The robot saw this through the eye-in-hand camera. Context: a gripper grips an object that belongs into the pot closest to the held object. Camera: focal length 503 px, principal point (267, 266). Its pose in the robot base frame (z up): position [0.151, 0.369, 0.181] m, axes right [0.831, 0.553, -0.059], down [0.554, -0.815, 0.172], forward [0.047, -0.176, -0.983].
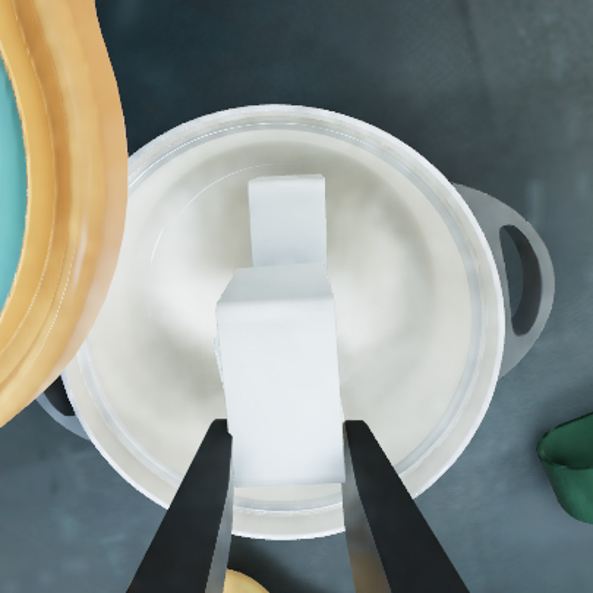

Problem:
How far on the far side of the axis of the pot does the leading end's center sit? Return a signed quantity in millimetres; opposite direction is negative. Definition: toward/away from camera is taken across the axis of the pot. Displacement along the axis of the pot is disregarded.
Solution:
-1.7
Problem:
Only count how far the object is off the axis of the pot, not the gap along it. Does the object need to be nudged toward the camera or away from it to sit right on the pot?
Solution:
Away from it
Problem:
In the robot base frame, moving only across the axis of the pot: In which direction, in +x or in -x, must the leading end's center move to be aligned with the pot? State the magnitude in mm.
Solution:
-x, 2.0 mm
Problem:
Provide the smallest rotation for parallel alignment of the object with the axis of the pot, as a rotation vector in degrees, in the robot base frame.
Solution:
[0, -1, 0]
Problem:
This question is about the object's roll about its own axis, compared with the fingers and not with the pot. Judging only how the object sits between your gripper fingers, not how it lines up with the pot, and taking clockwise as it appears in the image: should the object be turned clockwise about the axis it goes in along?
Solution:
Yes
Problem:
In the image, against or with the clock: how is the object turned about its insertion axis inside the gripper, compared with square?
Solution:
against the clock
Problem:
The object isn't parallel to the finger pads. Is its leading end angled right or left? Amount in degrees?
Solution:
right, 3.6°
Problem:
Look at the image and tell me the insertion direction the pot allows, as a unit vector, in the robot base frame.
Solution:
[0.00, 0.00, -1.00]
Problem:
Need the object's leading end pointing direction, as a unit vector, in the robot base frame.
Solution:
[-0.01, 0.01, -1.00]
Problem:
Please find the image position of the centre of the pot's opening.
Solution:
(273, 339)
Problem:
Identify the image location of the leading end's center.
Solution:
(285, 334)
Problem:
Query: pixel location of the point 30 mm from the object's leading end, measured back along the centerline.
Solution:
(283, 383)
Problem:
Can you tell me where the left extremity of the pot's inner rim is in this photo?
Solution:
(58, 312)
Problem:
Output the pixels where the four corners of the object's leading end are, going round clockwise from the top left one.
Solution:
(238, 267), (323, 261), (332, 399), (251, 403)
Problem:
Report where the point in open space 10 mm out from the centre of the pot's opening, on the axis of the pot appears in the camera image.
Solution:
(270, 352)
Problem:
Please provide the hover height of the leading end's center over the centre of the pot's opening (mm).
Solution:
0.3 mm
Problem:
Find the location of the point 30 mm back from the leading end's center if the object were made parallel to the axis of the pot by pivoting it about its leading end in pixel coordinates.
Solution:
(282, 381)
